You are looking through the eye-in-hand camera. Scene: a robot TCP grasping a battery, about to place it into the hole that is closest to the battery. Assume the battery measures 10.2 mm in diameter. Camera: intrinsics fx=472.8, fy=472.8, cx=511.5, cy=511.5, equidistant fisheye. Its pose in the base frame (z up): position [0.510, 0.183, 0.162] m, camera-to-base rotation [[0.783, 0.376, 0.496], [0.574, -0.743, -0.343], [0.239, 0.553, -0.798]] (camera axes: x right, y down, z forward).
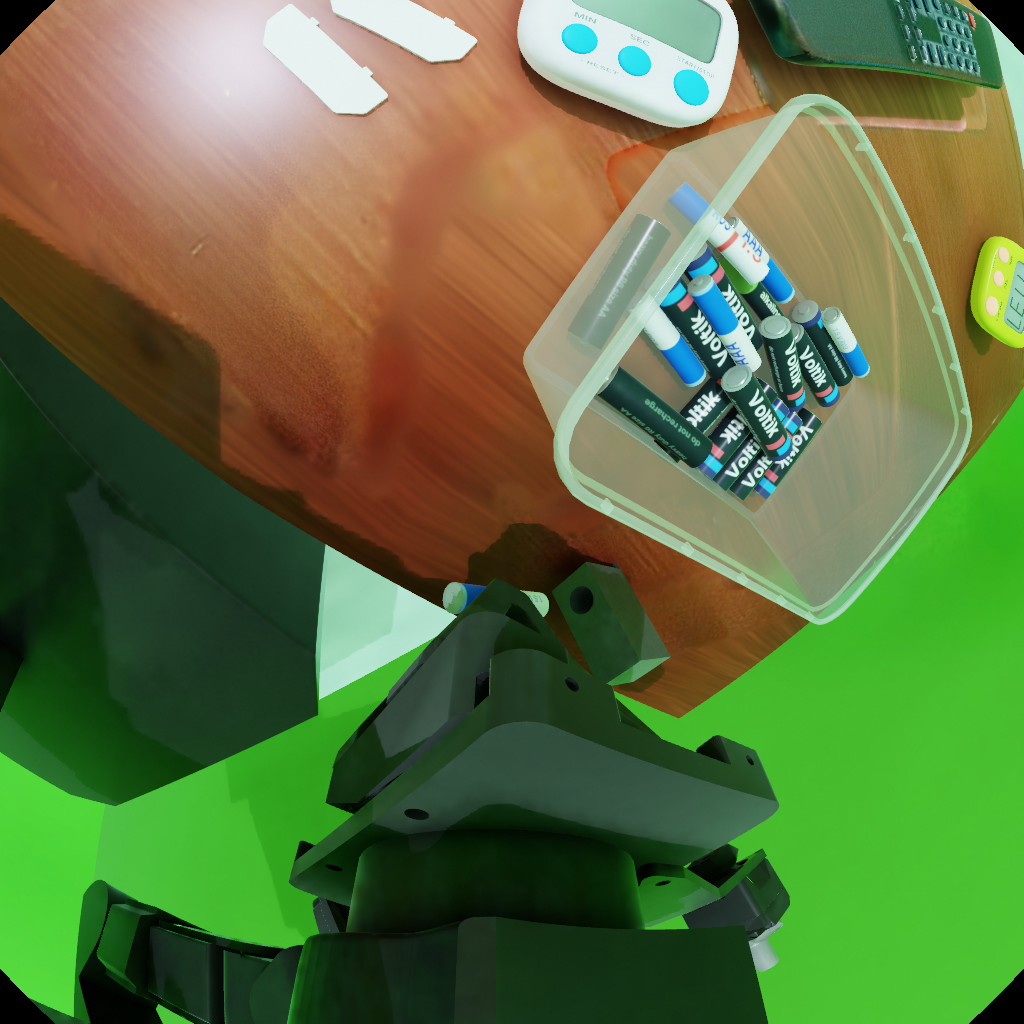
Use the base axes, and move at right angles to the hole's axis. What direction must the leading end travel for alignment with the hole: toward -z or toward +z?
-z
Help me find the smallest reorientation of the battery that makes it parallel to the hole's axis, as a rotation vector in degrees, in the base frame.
[0, 0, 0]
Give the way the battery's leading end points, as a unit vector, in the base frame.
[0.96, 0.00, -0.29]
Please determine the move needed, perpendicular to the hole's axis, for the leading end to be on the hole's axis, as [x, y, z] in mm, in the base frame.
[-1.3, 1.2, -4.3]
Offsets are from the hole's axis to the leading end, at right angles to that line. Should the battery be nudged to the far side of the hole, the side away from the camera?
Yes
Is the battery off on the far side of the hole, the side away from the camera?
No
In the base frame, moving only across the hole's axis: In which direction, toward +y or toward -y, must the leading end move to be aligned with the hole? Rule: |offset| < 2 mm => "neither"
neither
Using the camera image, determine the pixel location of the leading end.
(539, 605)
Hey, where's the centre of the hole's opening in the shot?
(581, 600)
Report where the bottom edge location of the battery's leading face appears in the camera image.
(538, 618)
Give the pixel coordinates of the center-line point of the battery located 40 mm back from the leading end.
(461, 598)
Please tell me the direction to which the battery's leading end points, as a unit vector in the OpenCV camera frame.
[0.68, 0.20, 0.70]
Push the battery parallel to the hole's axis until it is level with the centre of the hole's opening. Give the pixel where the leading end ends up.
(584, 609)
